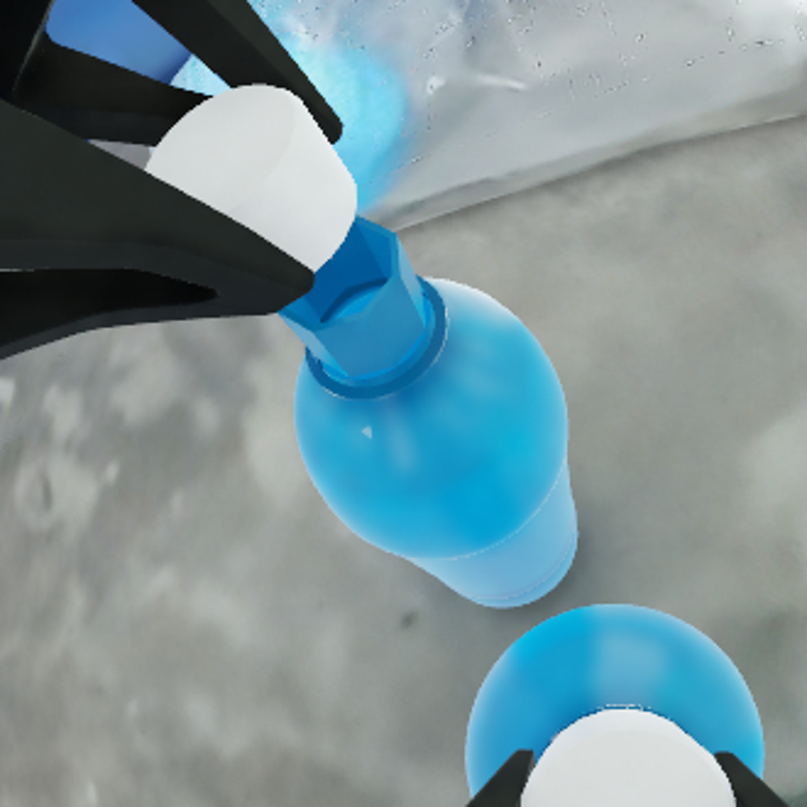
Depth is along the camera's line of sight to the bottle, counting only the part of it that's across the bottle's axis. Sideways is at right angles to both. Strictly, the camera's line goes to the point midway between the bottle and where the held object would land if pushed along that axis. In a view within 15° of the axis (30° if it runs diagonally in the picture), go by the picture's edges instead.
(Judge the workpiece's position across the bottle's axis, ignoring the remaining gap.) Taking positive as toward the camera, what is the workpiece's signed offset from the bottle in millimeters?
-13.1 mm

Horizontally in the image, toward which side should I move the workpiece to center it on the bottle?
The right.

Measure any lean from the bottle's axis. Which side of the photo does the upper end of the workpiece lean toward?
The left.

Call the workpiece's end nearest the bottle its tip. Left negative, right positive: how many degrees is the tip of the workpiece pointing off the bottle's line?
5°

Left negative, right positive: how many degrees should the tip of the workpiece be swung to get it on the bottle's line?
-5°

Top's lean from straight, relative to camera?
2° toward the camera.

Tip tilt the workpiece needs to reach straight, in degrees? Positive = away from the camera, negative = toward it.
-2°
